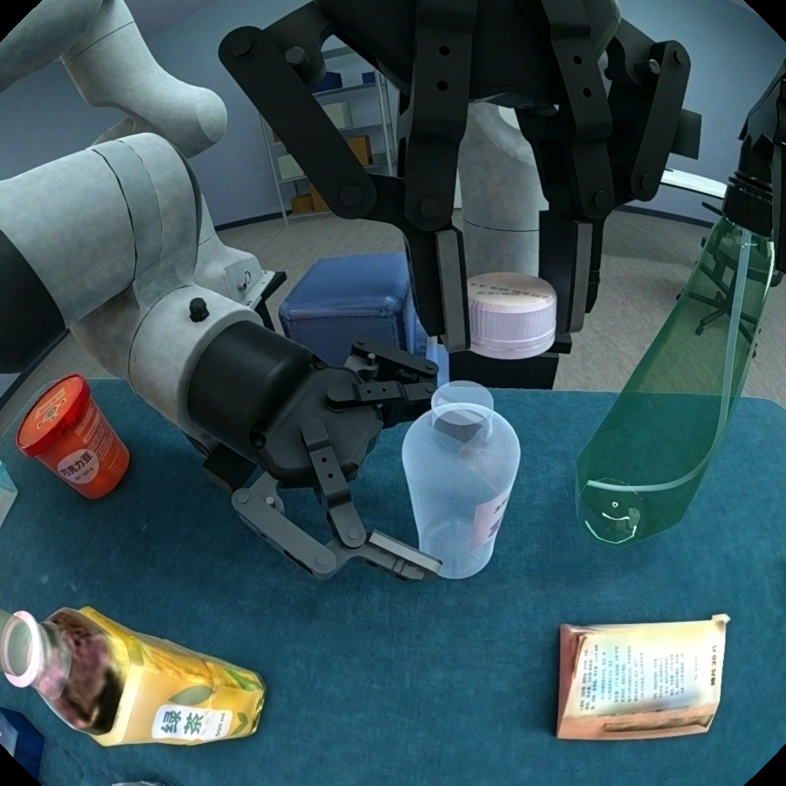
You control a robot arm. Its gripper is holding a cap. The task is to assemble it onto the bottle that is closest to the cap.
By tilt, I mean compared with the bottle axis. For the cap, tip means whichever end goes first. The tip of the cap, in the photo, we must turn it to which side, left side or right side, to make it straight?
left
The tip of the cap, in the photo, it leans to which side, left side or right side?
right
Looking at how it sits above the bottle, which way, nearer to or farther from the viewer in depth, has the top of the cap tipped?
Away from the viewer
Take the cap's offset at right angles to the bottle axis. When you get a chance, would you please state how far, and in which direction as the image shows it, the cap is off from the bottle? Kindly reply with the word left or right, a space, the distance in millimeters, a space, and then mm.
right 14.8 mm
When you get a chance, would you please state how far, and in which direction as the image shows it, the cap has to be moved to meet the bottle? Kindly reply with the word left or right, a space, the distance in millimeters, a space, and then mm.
left 14.8 mm
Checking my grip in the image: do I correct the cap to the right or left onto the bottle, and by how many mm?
Left, 14.8 mm
